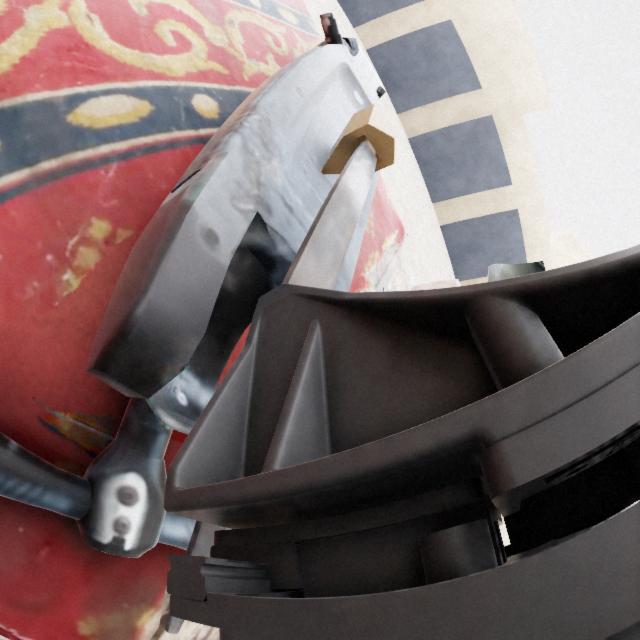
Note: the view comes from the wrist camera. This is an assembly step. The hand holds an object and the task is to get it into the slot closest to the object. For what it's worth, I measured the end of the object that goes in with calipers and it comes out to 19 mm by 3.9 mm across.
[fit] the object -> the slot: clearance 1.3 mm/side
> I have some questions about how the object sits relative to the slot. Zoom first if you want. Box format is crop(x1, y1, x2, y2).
crop(320, 110, 420, 210)
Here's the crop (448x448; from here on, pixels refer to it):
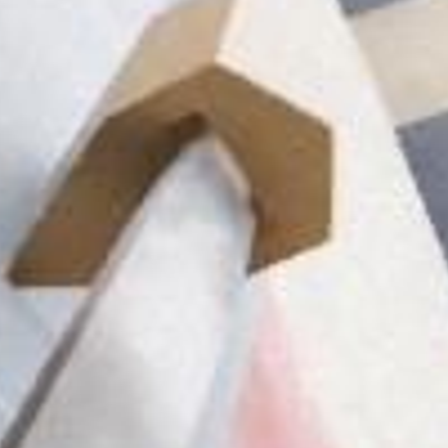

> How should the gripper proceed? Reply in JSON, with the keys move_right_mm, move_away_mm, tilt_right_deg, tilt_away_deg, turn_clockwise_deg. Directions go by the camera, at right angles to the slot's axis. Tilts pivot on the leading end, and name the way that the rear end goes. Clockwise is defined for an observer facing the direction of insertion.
{"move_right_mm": -0.5, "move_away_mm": 0.2, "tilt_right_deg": 5, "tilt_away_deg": -4, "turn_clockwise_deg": 0}

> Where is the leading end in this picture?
(223, 181)

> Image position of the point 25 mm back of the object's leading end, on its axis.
(183, 267)

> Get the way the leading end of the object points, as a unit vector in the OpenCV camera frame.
[0.31, -0.81, 0.49]

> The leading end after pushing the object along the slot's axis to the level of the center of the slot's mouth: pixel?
(224, 179)

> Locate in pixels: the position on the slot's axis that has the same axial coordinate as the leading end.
(219, 181)

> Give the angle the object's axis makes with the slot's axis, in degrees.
6
